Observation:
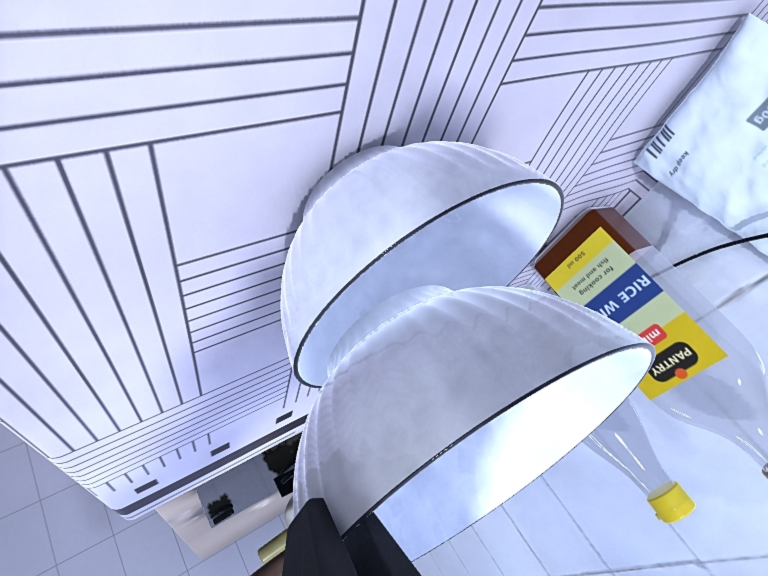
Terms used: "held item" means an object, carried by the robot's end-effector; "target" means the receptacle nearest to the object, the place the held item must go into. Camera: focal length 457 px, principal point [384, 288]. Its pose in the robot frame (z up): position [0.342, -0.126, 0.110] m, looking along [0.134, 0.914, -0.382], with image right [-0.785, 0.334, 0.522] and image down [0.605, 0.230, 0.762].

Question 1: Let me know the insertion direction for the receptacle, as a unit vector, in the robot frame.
[0.00, 0.00, -1.00]
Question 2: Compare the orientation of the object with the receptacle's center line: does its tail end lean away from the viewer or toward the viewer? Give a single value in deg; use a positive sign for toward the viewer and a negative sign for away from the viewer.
+12
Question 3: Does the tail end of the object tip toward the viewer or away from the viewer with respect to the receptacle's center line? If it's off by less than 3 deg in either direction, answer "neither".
toward
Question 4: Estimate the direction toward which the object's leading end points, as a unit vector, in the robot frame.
[0.05, 0.20, -0.98]
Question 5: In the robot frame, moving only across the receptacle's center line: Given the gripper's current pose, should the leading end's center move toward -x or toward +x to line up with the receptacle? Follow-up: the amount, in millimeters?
-x, 20 mm
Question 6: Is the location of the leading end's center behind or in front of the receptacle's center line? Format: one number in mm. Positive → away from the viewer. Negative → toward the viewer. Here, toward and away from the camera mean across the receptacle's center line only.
-6
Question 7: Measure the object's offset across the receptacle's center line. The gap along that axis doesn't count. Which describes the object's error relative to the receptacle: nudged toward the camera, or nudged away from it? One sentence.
It's nudged toward the camera.
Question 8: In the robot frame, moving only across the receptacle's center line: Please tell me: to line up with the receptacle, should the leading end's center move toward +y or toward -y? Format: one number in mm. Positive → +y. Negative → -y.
+9
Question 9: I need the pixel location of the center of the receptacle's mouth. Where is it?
[435, 299]
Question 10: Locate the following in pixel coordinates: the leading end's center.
[396, 341]
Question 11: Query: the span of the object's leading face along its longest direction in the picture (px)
154 px
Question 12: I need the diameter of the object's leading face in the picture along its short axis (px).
73 px
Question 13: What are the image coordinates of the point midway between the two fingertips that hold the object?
[323, 507]
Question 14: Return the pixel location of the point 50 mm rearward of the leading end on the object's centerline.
[480, 465]
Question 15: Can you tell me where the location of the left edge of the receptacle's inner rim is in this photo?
[311, 385]
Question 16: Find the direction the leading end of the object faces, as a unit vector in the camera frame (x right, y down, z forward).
[-0.49, -0.67, 0.56]
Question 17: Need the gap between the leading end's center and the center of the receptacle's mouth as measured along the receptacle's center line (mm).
7 mm
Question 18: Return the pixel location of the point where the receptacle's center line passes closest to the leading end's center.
[445, 313]
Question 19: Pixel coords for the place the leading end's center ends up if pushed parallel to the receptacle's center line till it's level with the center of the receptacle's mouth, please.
[386, 327]
